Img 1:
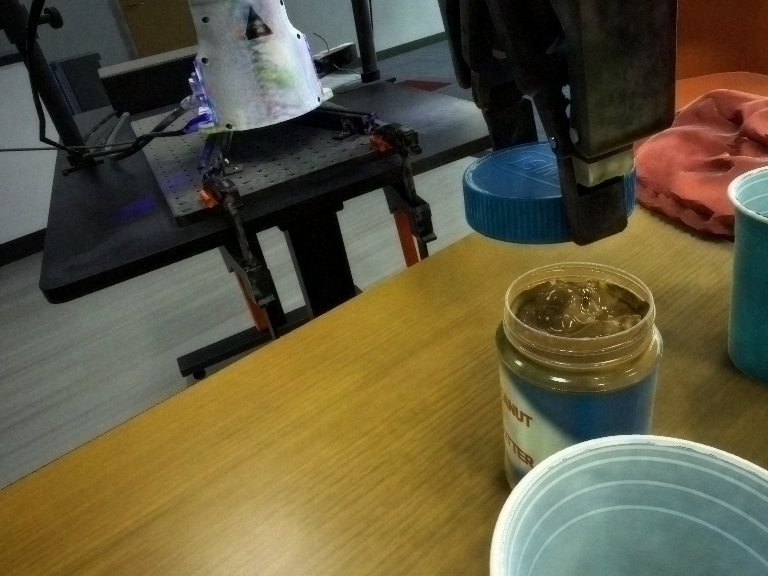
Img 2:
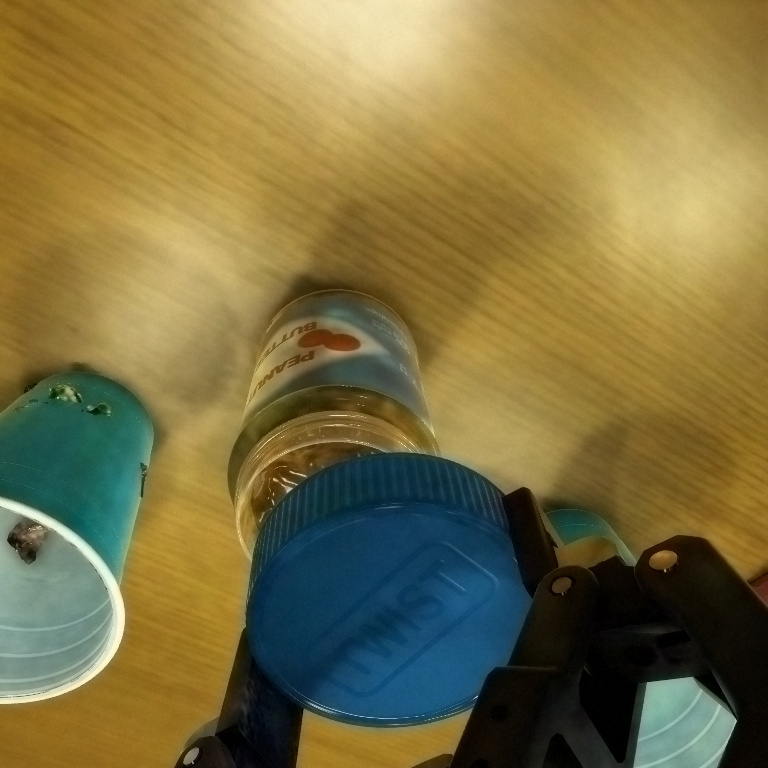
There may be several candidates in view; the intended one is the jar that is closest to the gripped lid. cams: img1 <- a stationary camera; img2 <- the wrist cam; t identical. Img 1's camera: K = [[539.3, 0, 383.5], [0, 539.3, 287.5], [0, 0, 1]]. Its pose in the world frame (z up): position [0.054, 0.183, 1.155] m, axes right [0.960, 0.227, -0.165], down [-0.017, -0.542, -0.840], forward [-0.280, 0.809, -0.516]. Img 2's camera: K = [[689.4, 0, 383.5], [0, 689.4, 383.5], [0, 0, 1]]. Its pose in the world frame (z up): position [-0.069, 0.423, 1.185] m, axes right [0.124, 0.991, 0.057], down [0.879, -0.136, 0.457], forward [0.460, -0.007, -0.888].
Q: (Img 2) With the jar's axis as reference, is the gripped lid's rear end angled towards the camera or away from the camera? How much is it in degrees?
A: towards, 1 deg
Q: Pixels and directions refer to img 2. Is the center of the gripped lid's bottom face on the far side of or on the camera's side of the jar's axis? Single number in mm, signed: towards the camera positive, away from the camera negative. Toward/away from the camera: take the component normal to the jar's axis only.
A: 14.1
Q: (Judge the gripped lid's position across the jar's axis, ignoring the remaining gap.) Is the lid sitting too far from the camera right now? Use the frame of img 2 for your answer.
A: No
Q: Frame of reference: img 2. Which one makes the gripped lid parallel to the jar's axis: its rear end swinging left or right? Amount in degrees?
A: 0 deg
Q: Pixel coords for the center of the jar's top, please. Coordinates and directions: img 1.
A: (576,296)
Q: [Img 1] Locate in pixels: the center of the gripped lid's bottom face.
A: (546,207)
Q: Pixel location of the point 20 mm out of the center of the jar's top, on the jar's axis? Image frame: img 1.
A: (577,258)
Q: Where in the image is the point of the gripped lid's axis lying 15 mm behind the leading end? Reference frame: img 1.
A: (545,175)
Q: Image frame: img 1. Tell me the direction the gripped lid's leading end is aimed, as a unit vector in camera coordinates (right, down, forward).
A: [0.18, 0.84, 0.51]
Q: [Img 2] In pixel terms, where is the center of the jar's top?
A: (336,524)
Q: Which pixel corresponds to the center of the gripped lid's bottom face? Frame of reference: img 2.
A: (392,570)
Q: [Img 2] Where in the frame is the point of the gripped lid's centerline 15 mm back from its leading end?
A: (396,612)
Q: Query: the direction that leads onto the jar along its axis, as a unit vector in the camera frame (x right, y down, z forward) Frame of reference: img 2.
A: [-0.06, -0.46, 0.89]
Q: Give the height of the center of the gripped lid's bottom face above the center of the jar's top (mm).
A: 37.6 mm
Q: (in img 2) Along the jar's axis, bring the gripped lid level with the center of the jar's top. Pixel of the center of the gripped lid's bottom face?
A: (384,485)
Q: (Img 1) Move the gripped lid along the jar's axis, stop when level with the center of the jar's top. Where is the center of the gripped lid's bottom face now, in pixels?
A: (547,278)
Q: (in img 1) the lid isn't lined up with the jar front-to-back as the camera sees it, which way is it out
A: back, away from the camera
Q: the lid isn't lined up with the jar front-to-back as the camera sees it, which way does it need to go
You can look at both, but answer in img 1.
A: forward, toward the camera
